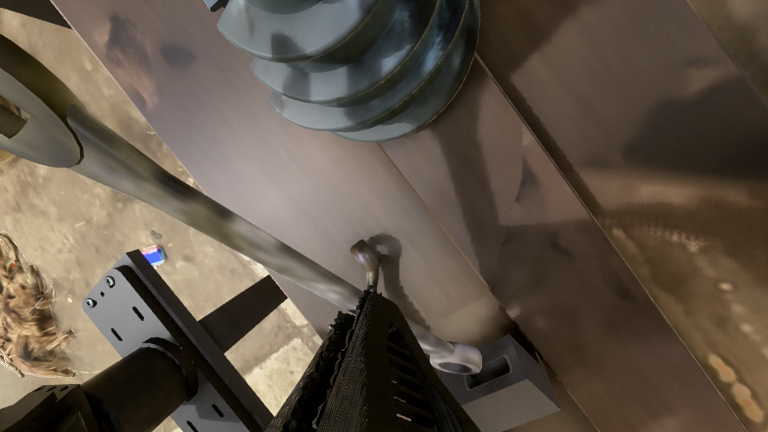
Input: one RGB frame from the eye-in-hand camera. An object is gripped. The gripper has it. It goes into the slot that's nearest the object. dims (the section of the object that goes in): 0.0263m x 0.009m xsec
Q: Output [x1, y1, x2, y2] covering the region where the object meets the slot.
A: [390, 282, 540, 432]
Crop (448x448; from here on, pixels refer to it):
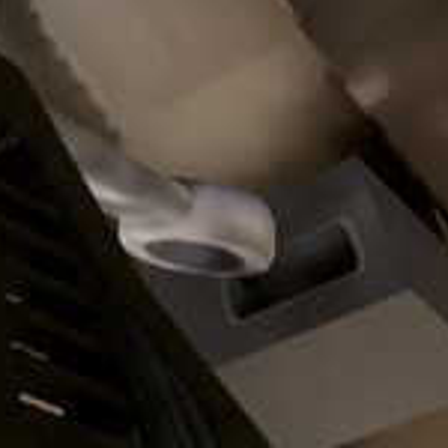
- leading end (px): (237, 252)
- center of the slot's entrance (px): (289, 271)
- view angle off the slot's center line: 36°
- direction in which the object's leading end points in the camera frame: [0.69, 0.55, 0.47]
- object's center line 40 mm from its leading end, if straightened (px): (106, 143)
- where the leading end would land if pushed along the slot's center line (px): (282, 288)
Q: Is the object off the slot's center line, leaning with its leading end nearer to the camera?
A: no
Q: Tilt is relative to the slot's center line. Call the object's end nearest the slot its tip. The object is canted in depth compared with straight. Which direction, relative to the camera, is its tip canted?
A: Away from the camera
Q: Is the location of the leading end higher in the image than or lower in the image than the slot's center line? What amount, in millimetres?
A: lower, 3 mm
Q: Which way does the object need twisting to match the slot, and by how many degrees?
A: Counterclockwise, 21°
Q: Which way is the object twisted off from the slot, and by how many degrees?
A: Clockwise, 21°
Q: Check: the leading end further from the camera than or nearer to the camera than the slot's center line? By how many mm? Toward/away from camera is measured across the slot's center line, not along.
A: nearer, 1 mm
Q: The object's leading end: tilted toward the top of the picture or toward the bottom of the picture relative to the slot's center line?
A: up
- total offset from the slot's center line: 3 mm
